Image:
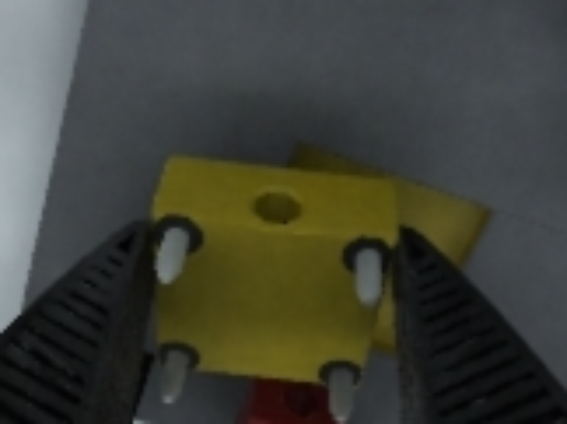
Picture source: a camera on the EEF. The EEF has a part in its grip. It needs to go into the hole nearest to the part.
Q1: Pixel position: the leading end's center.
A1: (273, 246)
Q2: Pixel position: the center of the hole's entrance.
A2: (358, 261)
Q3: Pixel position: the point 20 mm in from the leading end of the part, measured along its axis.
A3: (265, 314)
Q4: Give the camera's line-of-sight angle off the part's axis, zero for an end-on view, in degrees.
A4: 44
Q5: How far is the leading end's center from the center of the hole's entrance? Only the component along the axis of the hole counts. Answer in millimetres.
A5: 6.9 mm
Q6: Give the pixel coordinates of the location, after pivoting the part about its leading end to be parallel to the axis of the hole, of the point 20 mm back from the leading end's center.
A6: (265, 298)
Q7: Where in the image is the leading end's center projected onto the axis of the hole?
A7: (359, 278)
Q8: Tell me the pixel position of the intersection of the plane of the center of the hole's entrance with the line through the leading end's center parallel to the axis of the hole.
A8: (275, 230)
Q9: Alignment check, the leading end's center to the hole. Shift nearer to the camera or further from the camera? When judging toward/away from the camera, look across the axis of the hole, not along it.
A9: Further
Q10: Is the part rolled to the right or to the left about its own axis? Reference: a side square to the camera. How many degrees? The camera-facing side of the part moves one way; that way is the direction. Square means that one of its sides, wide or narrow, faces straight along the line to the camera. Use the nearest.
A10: 0°
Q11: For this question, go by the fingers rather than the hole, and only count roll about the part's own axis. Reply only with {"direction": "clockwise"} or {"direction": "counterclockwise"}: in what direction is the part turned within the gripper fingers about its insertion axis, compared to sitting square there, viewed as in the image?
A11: {"direction": "clockwise"}
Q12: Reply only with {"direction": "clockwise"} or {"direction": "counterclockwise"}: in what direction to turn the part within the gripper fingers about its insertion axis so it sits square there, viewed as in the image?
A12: {"direction": "counterclockwise"}
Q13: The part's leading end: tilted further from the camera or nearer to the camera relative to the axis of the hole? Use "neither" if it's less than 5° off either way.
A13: Nearer
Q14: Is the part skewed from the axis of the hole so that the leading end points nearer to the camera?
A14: Yes
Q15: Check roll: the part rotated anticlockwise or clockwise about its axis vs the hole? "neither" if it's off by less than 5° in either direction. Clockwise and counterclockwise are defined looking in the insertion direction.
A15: Anticlockwise
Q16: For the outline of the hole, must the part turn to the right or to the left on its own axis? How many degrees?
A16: 13° right
